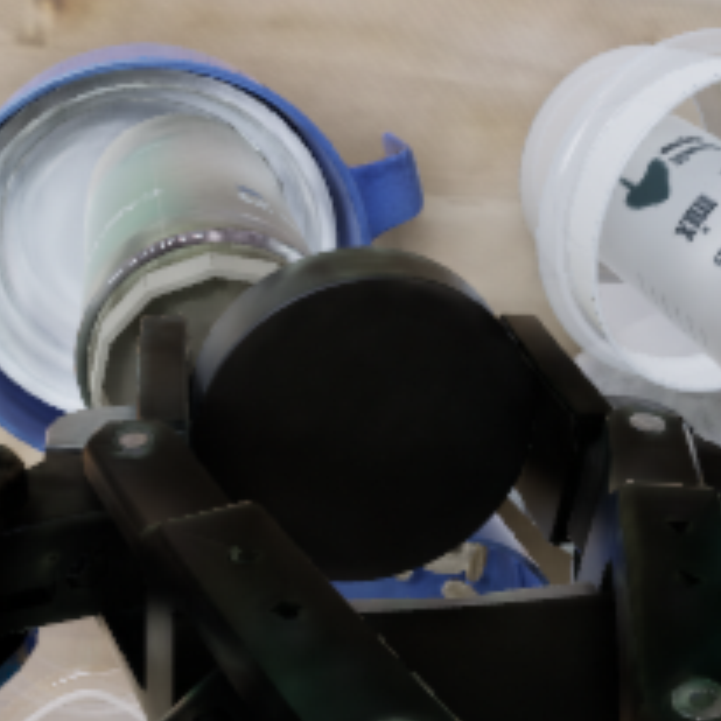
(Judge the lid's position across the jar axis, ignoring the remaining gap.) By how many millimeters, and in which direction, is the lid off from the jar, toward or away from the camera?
1.4 mm toward the camera

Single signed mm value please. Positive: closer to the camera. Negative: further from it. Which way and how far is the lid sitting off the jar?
1.4

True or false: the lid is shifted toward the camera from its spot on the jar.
True

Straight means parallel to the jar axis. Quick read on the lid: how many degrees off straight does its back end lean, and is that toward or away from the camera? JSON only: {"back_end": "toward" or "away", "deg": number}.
{"back_end": "toward", "deg": 4}

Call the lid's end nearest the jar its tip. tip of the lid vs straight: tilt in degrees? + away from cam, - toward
+4°

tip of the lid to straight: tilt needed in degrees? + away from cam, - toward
-4°

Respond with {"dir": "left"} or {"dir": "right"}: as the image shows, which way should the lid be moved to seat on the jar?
{"dir": "left"}

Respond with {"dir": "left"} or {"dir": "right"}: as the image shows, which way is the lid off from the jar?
{"dir": "right"}
